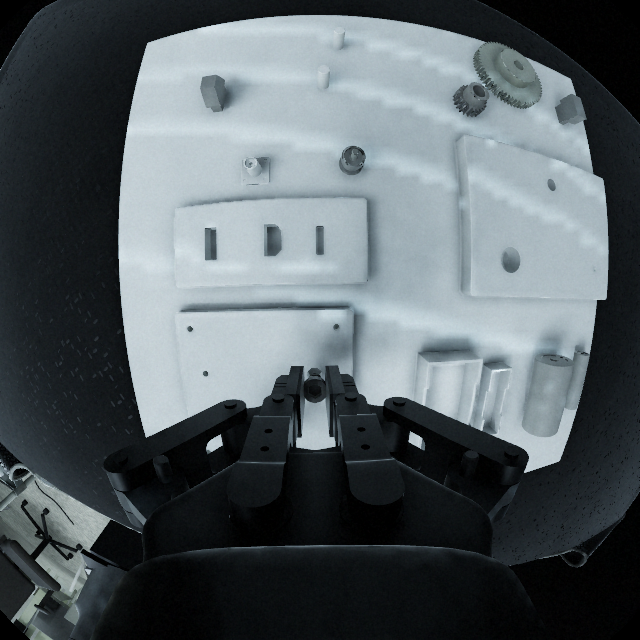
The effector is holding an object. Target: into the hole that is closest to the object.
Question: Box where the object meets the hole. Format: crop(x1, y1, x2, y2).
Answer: crop(270, 330, 370, 430)
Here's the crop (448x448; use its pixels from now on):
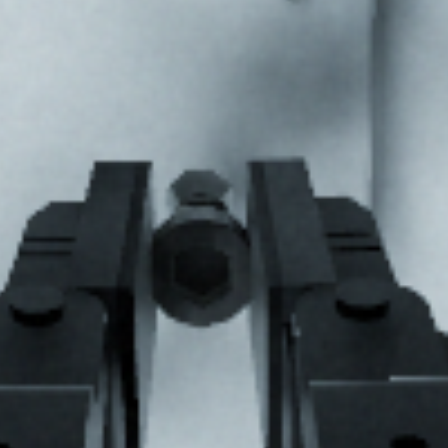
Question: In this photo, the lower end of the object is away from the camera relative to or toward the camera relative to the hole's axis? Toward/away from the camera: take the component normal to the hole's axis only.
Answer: away
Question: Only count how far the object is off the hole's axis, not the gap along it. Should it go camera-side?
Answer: Yes.
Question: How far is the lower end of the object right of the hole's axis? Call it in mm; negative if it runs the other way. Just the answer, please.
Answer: 0
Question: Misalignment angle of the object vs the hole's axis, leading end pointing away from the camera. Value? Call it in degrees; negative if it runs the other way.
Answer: 10
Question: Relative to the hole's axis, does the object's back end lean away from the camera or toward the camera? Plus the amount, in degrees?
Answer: toward, 10 degrees
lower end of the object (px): (201, 223)
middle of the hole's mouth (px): (199, 200)
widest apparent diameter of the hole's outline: 66 px
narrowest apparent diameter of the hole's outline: 61 px
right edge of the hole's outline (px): (232, 201)
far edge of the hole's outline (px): (199, 231)
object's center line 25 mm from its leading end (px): (201, 267)
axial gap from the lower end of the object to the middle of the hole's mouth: 3 mm
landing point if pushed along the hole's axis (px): (201, 214)
